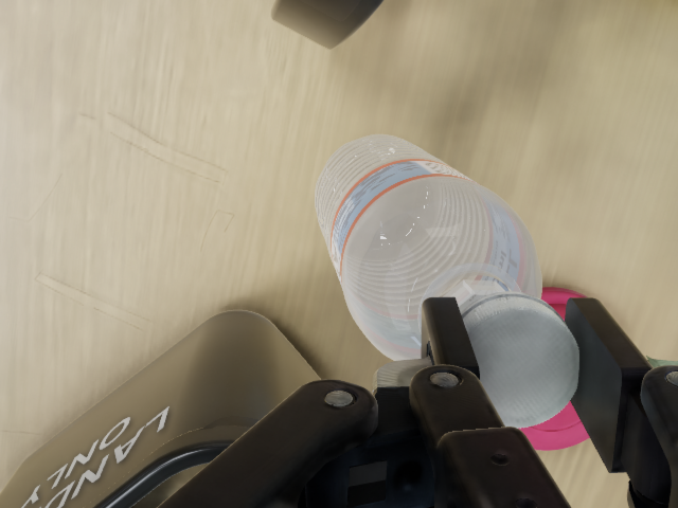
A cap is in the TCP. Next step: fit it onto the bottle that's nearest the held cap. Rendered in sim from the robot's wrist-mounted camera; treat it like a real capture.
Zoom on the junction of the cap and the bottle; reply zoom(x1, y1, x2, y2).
zoom(370, 180, 640, 450)
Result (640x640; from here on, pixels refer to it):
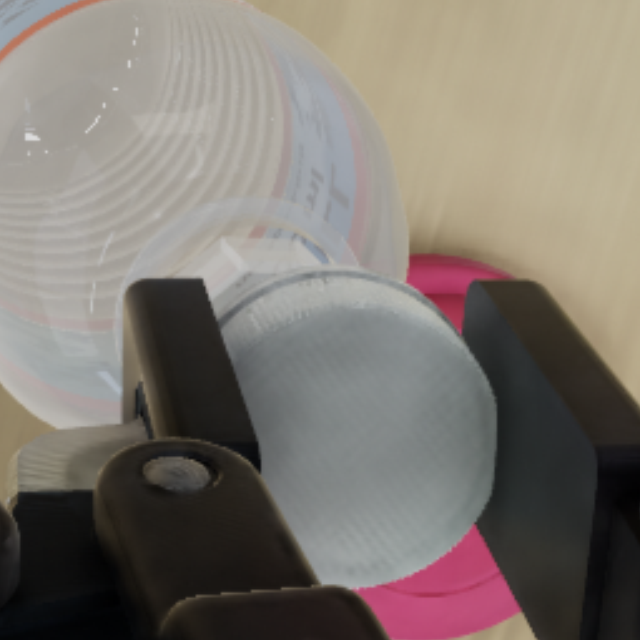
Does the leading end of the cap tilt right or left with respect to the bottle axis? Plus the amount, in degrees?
8° right
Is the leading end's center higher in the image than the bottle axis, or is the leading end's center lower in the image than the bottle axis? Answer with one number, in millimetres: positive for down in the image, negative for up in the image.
-4.9
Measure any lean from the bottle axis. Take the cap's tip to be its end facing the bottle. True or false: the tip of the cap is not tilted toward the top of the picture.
True
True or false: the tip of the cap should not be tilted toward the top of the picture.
False
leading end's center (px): (325, 407)
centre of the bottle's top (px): (269, 354)
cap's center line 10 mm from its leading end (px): (346, 442)
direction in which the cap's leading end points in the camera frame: [0.03, -0.19, 0.98]
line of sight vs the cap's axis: 21°
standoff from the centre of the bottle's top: 26.2 mm
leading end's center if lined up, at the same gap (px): (347, 452)
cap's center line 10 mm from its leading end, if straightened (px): (360, 450)
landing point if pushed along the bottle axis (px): (249, 314)
